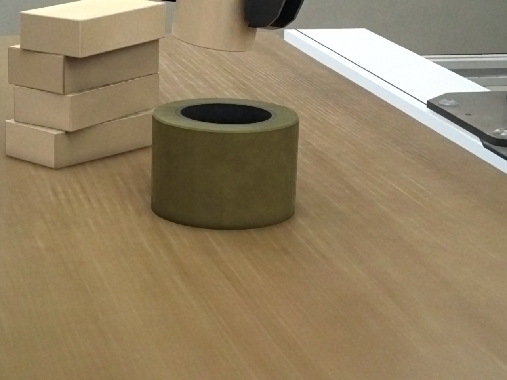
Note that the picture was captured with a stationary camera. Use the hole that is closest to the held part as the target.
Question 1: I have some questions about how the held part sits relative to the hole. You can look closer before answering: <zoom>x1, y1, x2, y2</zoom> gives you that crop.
<zoom>130, 0, 330, 200</zoom>
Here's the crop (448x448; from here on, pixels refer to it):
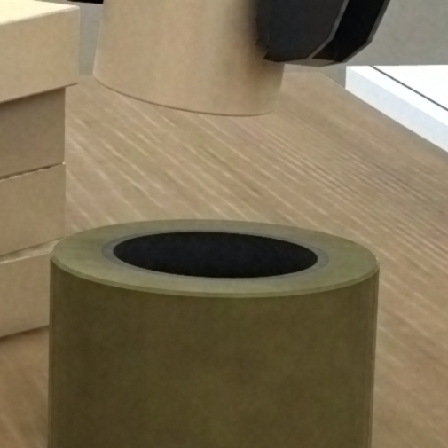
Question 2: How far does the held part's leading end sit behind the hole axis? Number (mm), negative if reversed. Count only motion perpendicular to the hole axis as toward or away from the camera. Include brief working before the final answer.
Bottom at [185, 91], hole at [215, 254]
Gap along the axis ≈ 27.5 mm
Pushed straight in, it lands at [180, 265]
Its miss has a component of 12.5 px toward the viewer
Scale that way ≈ 1.45 px/mm
Offset = 12.5 / 1.45 = 8.6 mm
Answer: -8.6
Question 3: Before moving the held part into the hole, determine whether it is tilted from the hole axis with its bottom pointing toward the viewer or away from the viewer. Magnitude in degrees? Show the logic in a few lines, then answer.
If it were straight, the held part would be seen about 80° from end-on
It's seen about 78° from end-on
Its tail end leans 80 - 78 = 2° toward the viewer, so its bottom points away from the viewer
Answer: away, 2 degrees
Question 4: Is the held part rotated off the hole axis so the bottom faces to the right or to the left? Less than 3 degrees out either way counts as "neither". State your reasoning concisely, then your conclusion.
Bottom at [185, 91]
10 mm back along its center line: [195, 27]
If it were straight, that would be at [186, 26]
The difference has a component of 9.0 px to the right
At about 6.57 px/mm, that's 9.0 / 6.57 = 1.4 mm
Its tail end leans asin(1.4 / 10) = 8° that way, so its bottom points to the left
Answer: left
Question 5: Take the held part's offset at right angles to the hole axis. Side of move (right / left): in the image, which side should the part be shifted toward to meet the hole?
Right
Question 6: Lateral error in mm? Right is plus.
-5.5 mm
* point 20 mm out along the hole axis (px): [219, 129]
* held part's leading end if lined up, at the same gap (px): [220, 82]
